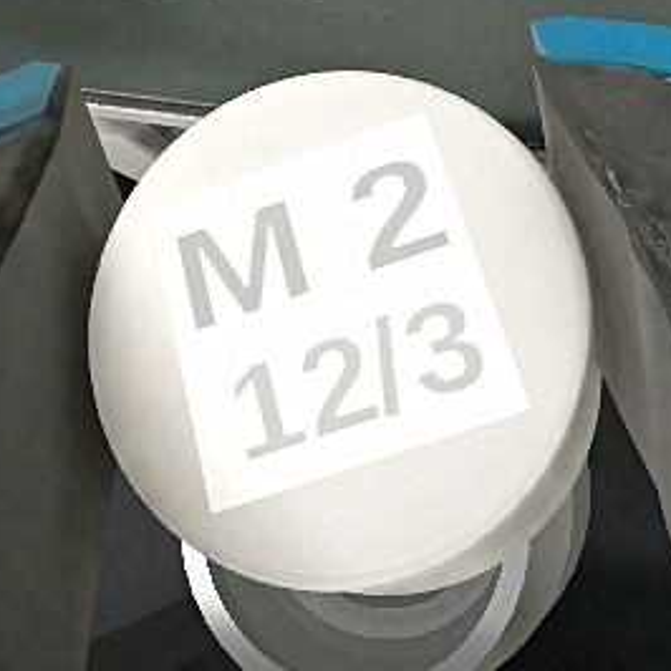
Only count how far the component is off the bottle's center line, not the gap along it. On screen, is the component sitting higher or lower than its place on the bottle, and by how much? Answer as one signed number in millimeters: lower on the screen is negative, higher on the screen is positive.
+14.5 mm
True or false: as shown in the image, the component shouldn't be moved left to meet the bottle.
False
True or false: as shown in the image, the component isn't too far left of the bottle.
True
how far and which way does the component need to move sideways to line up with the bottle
4.3 mm left
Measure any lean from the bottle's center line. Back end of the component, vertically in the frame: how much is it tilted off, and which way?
7°, up
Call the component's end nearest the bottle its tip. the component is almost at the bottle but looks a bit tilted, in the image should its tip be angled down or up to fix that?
its tip should be angled up.
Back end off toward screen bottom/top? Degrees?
Toward screen top, 7°
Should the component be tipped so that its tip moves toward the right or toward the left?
Its tip should move toward the left.
